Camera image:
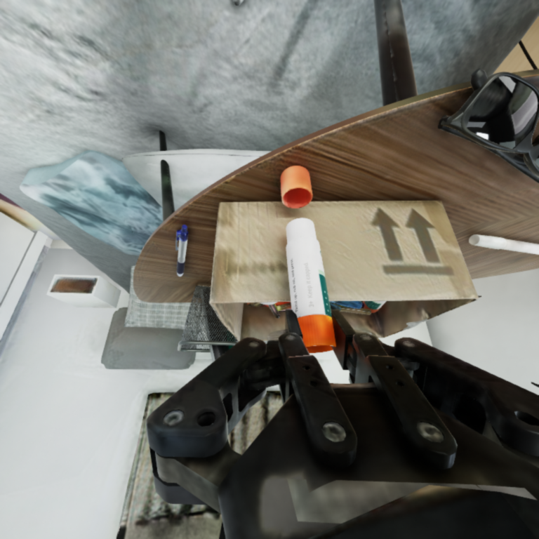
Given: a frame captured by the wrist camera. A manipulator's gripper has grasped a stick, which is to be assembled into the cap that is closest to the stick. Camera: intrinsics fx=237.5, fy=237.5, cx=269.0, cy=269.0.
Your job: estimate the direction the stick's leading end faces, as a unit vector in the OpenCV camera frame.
[-0.04, -0.87, 0.49]
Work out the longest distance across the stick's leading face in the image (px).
28
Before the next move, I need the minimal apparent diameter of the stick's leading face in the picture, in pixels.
18
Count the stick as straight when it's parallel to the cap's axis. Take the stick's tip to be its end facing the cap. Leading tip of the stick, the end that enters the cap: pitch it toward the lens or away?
Toward the lens
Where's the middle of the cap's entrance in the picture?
(297,198)
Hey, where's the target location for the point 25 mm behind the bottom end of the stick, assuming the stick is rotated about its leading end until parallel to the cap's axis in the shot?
(302,253)
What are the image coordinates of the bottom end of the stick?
(300,227)
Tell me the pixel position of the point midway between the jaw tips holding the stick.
(311,322)
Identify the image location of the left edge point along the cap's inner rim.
(282,200)
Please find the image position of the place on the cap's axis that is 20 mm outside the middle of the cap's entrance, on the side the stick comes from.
(298,217)
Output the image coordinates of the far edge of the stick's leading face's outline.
(300,235)
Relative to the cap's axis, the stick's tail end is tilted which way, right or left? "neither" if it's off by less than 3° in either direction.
neither
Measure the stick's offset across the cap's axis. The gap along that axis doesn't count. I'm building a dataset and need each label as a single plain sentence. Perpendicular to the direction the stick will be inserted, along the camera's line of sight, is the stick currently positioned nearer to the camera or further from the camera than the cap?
It is positioned further from the camera.
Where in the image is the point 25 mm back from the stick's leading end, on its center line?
(303,252)
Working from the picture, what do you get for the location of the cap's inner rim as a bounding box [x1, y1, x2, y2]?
[283, 188, 311, 207]
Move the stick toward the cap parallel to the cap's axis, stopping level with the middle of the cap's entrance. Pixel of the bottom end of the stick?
(297,204)
